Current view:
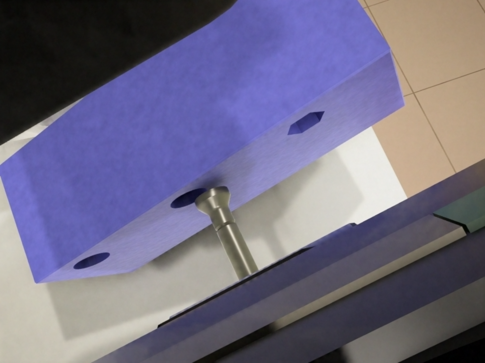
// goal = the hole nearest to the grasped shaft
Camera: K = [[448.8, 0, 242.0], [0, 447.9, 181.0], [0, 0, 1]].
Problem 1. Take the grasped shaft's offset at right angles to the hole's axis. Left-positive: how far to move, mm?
5.9 mm
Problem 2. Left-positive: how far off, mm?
-5.9 mm
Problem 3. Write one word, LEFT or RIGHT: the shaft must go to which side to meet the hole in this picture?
LEFT
